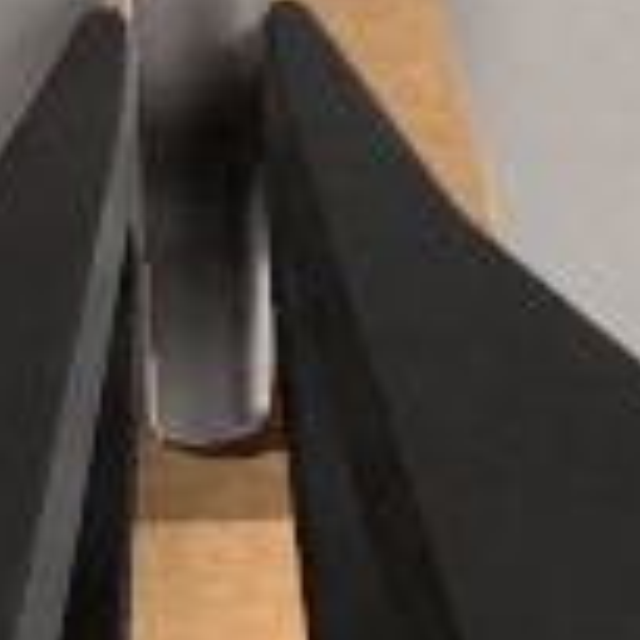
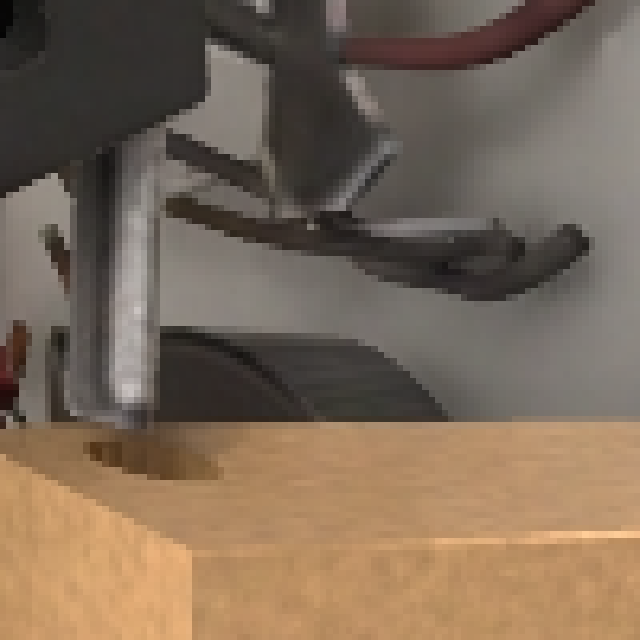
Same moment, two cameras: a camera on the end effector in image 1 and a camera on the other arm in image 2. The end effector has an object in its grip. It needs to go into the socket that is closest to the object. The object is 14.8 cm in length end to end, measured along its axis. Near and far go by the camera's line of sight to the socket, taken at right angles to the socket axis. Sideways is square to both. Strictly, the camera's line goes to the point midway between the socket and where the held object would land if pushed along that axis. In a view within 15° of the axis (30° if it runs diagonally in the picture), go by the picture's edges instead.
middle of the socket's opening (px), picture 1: (229, 416)
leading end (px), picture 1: (206, 428)
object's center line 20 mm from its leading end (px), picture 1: (201, 277)
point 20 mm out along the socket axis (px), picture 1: (228, 276)
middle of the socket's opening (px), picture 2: (154, 460)
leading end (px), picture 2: (109, 431)
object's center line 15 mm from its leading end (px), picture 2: (115, 273)
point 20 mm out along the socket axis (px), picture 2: (153, 251)
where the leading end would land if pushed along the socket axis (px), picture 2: (109, 455)
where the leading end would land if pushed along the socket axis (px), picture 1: (206, 442)
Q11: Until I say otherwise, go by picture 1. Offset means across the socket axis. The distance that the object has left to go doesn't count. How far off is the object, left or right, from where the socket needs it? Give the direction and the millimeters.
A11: 2.1 mm left
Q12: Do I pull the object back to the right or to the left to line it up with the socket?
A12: right
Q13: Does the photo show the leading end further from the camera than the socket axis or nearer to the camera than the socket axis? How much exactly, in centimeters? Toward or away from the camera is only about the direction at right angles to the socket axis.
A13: nearer, 0.30 cm
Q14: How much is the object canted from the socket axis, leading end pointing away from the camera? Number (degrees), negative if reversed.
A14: -3
